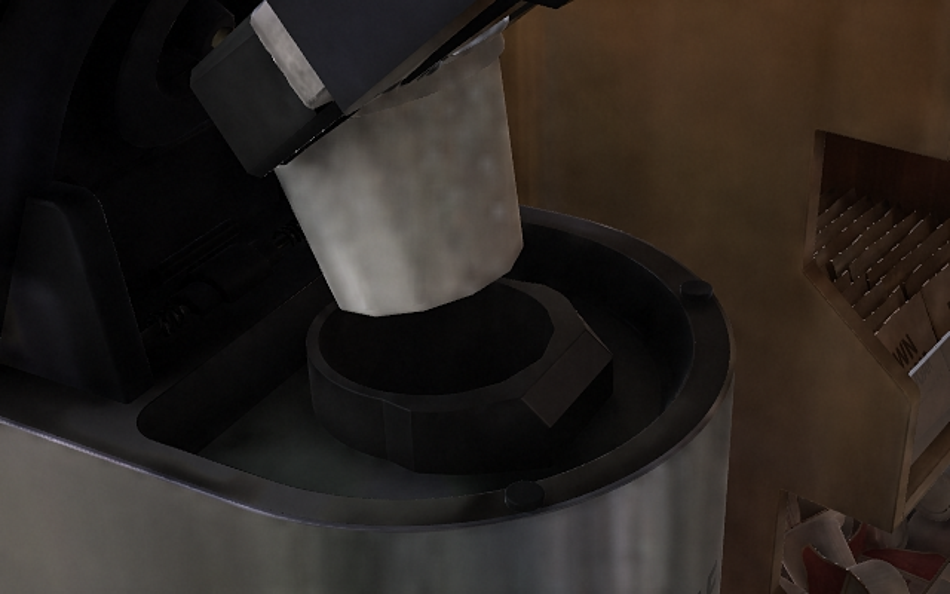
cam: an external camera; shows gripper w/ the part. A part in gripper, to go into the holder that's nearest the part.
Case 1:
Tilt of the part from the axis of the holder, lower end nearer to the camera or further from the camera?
nearer
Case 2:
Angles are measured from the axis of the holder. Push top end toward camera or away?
toward
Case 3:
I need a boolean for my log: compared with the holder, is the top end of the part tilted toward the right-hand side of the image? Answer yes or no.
no
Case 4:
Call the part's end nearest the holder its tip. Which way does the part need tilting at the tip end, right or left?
Left
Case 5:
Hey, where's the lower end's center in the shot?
[428, 273]
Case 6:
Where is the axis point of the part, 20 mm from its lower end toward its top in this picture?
[400, 176]
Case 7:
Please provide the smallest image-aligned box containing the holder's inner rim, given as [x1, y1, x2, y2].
[318, 276, 551, 397]
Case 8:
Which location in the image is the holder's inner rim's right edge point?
[553, 326]
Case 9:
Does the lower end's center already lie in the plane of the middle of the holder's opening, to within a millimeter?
no
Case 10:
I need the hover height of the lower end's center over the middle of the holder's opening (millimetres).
13.3
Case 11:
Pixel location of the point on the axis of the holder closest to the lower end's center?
[433, 273]
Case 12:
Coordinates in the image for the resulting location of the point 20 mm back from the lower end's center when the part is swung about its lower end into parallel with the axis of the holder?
[422, 177]
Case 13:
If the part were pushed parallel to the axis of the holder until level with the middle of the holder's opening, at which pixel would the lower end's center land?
[431, 332]
